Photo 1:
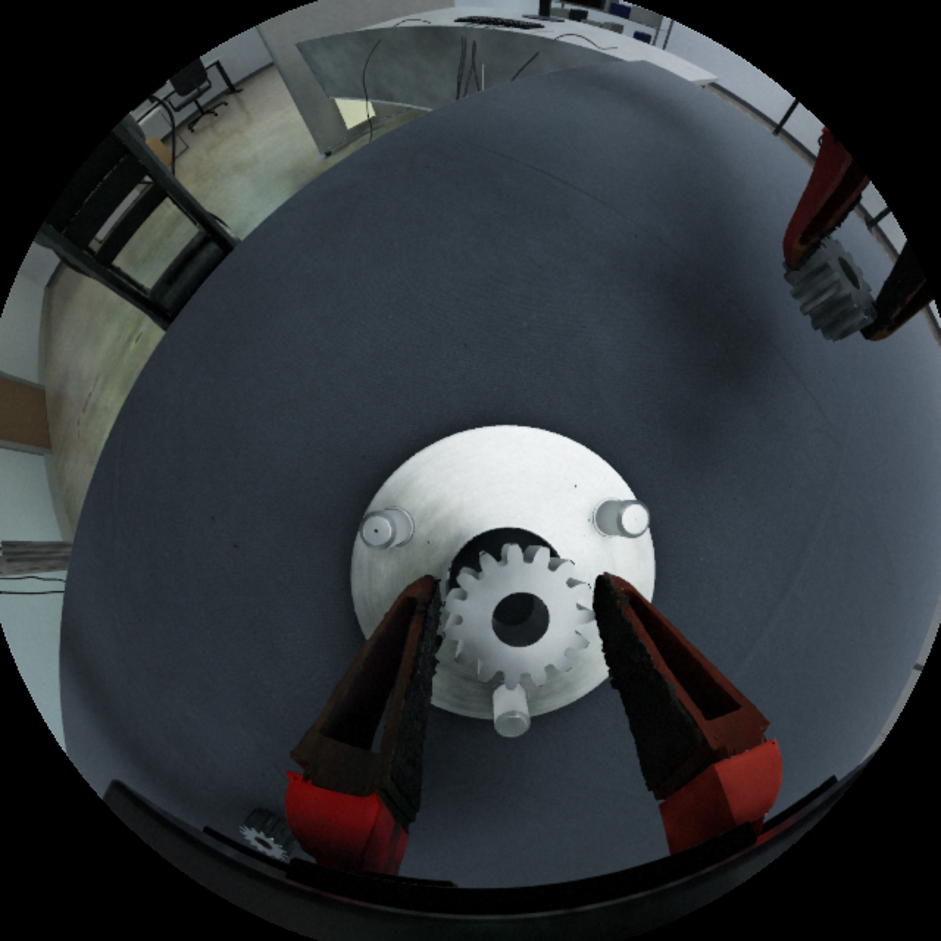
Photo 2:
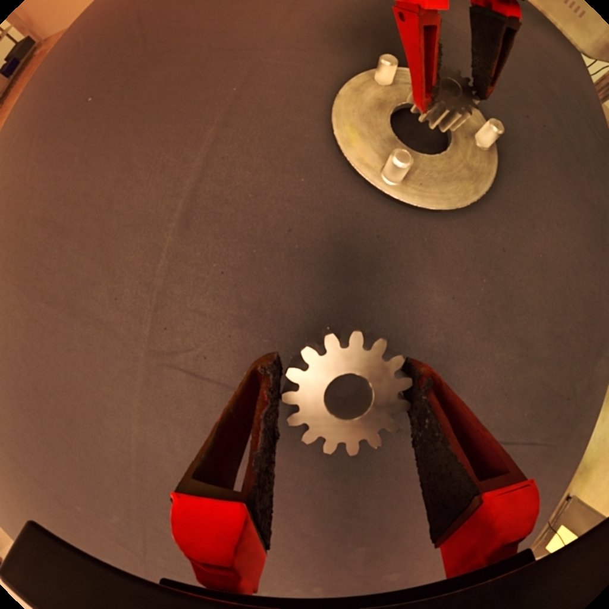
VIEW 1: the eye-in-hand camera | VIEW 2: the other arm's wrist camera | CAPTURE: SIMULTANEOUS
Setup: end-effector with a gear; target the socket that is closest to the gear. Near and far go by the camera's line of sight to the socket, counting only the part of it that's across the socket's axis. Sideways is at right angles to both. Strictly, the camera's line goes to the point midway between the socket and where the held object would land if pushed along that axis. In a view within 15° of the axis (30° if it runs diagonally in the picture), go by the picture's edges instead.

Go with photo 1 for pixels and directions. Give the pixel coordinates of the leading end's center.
(512, 604)
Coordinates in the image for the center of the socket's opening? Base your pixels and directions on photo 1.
(507, 587)
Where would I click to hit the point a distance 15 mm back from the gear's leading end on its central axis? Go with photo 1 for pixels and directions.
(516, 613)
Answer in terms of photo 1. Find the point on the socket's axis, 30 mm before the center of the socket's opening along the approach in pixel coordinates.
(513, 607)
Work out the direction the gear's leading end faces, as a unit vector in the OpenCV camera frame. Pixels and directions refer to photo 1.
[0.02, 0.22, 0.98]
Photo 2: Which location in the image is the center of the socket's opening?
(422, 126)
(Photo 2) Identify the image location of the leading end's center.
(435, 105)
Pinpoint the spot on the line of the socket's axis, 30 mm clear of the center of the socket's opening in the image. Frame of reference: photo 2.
(435, 103)
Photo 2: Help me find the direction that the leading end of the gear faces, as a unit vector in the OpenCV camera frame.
[-0.01, -0.11, 0.99]
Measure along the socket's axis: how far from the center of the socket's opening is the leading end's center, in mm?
27.9 mm
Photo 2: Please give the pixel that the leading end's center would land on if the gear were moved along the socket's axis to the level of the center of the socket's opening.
(422, 127)
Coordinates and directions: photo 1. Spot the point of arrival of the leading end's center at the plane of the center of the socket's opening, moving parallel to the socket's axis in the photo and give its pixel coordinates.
(506, 585)
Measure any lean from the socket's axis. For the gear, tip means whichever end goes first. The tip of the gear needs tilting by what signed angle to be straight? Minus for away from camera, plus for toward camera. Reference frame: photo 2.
+4°
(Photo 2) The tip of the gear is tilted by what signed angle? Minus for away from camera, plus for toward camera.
-4°
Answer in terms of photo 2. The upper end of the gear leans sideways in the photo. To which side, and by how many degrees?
Right, 5°
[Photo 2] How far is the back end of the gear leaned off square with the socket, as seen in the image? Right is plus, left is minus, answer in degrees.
5°
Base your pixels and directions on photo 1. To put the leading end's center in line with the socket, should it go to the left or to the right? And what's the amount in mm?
0.2 mm right
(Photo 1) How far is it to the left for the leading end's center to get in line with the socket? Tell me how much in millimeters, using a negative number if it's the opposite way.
-0.2
